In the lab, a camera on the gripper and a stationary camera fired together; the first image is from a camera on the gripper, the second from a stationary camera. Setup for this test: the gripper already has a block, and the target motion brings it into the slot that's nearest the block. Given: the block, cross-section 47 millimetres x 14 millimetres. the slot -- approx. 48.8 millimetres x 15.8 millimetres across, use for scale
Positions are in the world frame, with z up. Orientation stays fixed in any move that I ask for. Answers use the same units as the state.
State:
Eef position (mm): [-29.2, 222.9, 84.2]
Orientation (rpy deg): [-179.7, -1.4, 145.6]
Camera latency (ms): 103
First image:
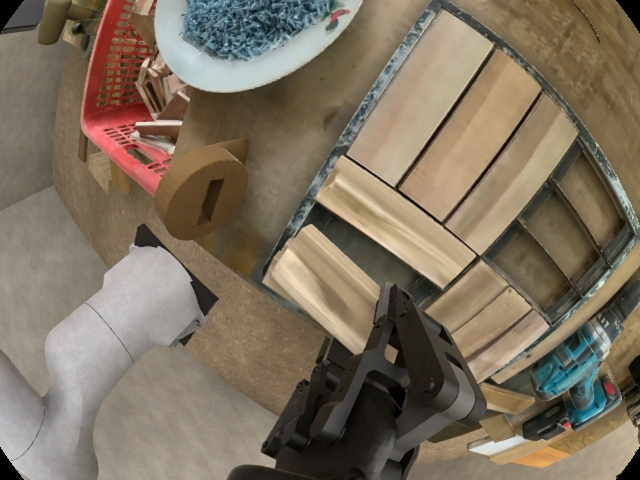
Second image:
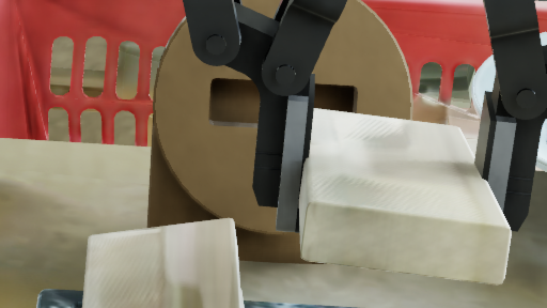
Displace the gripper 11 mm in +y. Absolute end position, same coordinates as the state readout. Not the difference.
[-29.2, 233.9, 84.2]
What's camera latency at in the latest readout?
103 ms
